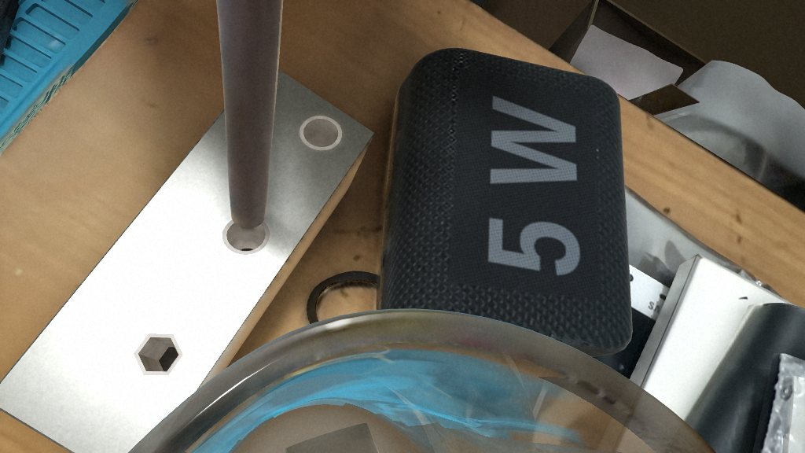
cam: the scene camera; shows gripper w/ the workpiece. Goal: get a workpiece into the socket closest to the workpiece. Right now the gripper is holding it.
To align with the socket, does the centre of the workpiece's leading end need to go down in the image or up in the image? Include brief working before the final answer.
Leading end at (248, 216), socket at (246, 234)
Gap along the axis ≈ 1.2 mm
Pushed straight in, it lands at (248, 217)
Its miss has a component of 17.2 px up in the image
Scale that way ≈ 4.0 px/mm
Offset = 17.2 / 4.0 = 4.3 mm
So: Down
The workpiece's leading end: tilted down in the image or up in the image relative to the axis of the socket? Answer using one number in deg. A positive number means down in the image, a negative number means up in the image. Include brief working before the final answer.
Leading end at (248, 216)
50 mm back along its center line: (248, 116)
If it were straight, that would be at (247, 132)
The difference has a component of 15.3 px up in the image
At about 5.65 px/mm, that's 15.3 / 5.65 = 2.7 mm
Its top leans asin(2.7 / 50) = 3° that way, so its leading end points down in the image
So: 3
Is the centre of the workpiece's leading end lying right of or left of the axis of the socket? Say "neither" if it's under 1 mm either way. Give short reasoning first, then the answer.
Leading end at (248, 216), socket at (246, 234)
Gap along the axis ≈ 1.2 mm
Pushed straight in, it lands at (248, 217)
Its miss has a component of 1.2 px right
Scale that way ≈ 4.27 px/mm
Offset = 1.2 / 4.27 = 0.3 mm
So: neither
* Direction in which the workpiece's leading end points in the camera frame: [-0.24, 0.31, 0.92]
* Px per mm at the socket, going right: 4.3
